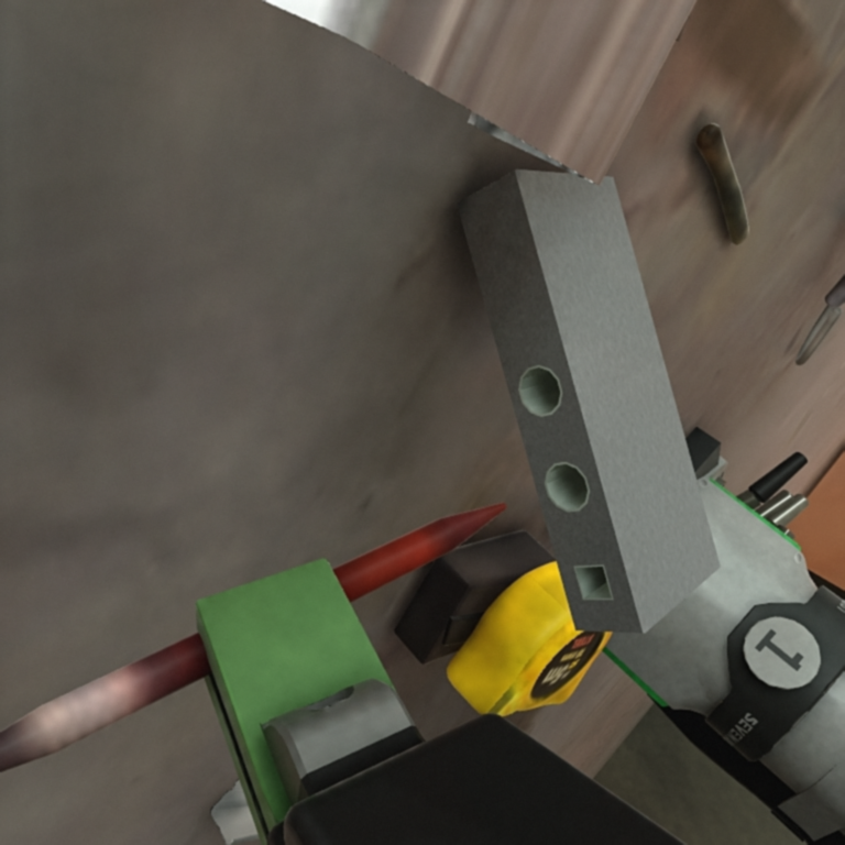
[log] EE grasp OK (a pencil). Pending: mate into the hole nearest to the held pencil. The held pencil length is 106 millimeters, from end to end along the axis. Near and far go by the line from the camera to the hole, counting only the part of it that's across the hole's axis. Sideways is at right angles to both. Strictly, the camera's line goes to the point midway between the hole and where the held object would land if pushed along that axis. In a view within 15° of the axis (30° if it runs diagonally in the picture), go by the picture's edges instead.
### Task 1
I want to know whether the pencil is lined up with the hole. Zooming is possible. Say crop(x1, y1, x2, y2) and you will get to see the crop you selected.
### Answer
crop(350, 330, 630, 610)
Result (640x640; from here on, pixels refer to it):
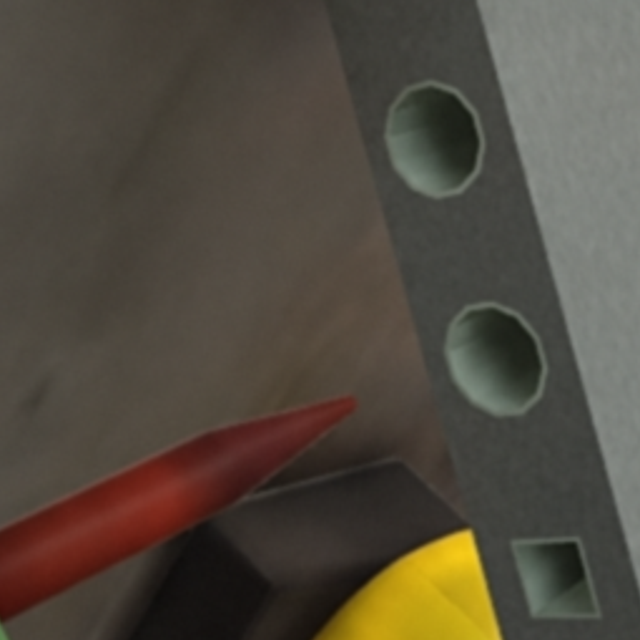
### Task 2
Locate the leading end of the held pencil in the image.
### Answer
(355, 400)
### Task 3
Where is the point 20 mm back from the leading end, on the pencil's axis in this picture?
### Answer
(196, 479)
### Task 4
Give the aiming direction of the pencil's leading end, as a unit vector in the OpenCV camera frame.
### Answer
[0.78, -0.29, 0.55]
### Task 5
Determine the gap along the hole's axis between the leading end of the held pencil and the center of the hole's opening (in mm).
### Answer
20
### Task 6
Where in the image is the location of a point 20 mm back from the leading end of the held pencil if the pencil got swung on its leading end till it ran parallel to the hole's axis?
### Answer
(219, 464)
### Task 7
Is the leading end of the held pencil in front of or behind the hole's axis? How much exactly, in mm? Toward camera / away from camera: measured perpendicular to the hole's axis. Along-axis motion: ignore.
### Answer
2 mm behind
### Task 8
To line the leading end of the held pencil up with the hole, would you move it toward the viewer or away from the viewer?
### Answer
Toward
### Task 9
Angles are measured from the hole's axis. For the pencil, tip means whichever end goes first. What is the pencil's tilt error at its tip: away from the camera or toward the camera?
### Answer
The tip is off by 11° toward the camera.
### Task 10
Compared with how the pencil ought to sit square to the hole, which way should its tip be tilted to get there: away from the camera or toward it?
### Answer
Away from the camera
